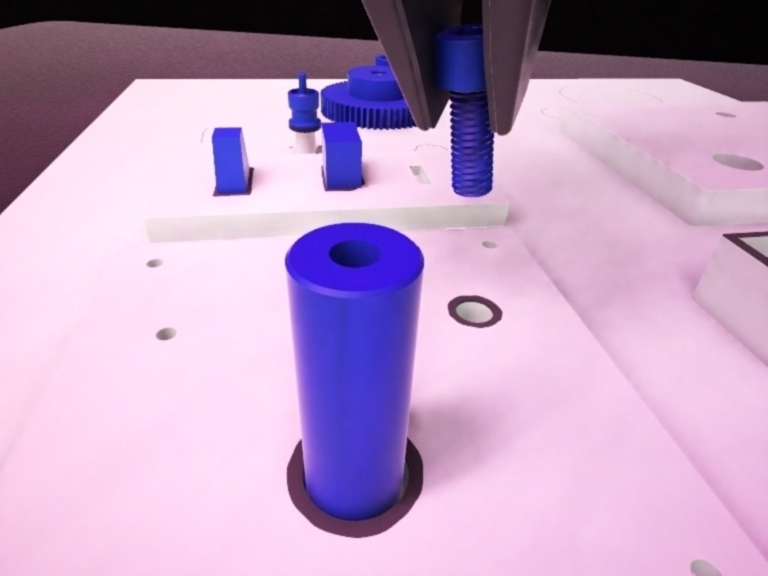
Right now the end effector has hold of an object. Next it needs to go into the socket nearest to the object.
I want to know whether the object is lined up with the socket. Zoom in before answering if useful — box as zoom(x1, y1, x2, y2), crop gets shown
zoom(280, 0, 710, 430)
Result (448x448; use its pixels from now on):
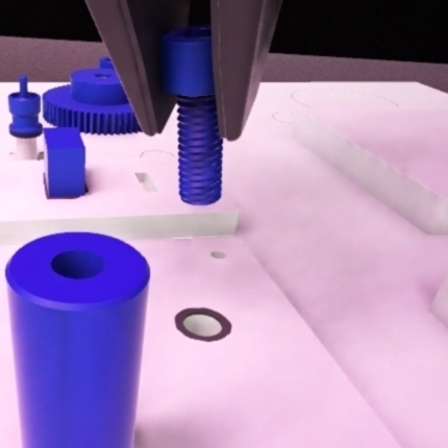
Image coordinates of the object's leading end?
(200, 195)
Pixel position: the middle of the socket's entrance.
(202, 323)
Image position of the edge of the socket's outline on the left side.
(183, 320)
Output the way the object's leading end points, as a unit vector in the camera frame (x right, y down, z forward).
[0.10, 0.79, 0.60]
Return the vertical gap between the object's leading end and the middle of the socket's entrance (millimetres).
31 mm
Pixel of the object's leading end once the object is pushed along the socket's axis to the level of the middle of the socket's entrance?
(180, 323)
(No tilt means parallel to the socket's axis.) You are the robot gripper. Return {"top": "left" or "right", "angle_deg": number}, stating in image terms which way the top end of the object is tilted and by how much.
{"top": "left", "angle_deg": 7.4}
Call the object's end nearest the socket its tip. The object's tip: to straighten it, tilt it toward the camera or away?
Toward, by 3.5°.
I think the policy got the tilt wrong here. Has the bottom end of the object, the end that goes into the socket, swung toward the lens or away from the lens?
away
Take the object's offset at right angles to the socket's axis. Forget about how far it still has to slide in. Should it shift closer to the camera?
No
